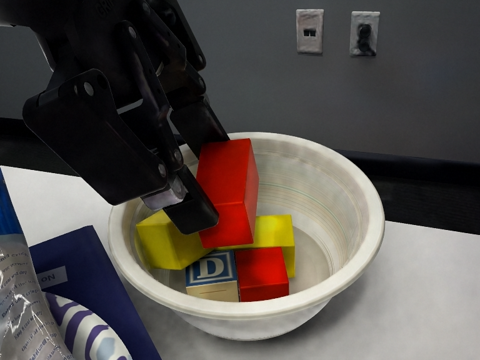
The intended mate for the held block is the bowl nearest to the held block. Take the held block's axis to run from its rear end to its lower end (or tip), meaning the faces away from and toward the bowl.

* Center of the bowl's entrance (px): [244, 206]
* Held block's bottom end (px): [233, 211]
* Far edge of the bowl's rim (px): [238, 139]
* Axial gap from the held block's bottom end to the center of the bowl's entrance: 3 mm
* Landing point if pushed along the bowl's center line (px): [233, 215]
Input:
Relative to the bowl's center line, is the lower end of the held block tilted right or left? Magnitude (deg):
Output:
5 degrees right
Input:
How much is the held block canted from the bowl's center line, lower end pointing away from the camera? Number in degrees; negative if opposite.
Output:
-1
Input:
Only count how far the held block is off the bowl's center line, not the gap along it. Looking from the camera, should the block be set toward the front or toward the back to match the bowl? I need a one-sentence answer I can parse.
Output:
It should be set toward the back.
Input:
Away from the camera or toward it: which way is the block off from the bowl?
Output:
toward
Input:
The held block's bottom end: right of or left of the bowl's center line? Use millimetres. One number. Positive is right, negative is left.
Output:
-7
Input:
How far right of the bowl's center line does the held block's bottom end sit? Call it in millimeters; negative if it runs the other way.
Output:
-7
